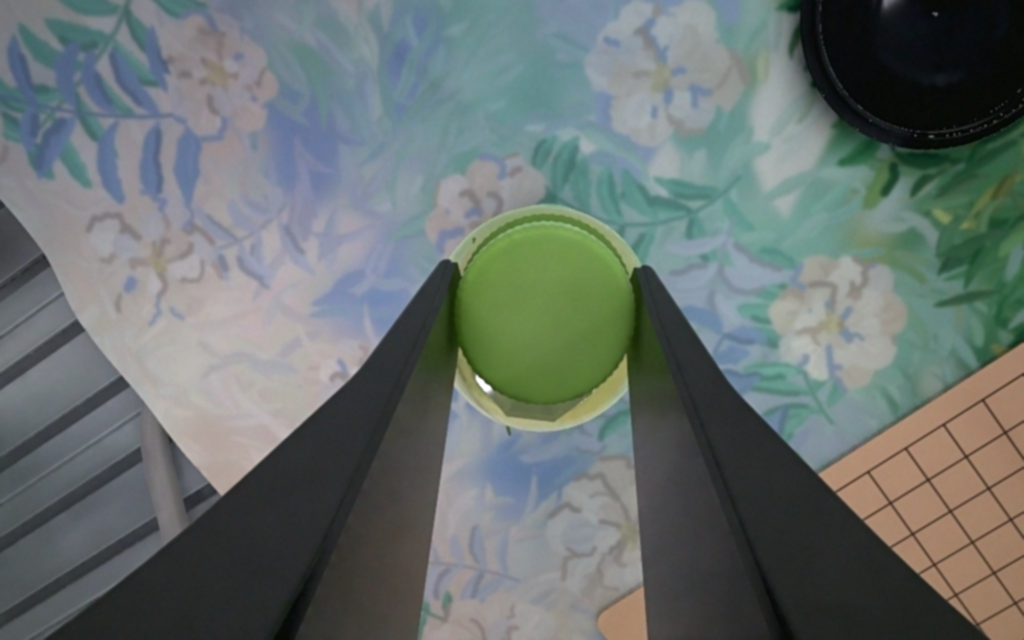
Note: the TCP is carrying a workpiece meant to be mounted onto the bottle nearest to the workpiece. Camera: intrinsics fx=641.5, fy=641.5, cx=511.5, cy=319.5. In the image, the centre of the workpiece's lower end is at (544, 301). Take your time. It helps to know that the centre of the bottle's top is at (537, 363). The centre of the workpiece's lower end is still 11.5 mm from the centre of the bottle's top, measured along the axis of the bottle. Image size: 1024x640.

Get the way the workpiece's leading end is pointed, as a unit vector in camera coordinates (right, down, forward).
[0.05, -0.18, 0.98]

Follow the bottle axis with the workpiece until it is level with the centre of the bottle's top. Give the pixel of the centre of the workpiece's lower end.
(545, 293)

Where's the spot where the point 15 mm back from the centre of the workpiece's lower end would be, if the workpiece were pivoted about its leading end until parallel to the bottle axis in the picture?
(543, 314)

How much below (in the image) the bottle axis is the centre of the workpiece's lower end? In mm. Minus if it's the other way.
-14.9

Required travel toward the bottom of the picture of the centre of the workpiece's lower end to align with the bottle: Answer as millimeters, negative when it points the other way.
14.9

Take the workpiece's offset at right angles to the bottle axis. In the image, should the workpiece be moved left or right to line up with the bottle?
Left

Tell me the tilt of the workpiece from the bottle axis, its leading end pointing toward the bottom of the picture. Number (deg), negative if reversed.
-1

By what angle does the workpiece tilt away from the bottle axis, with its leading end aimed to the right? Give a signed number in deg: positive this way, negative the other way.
-1
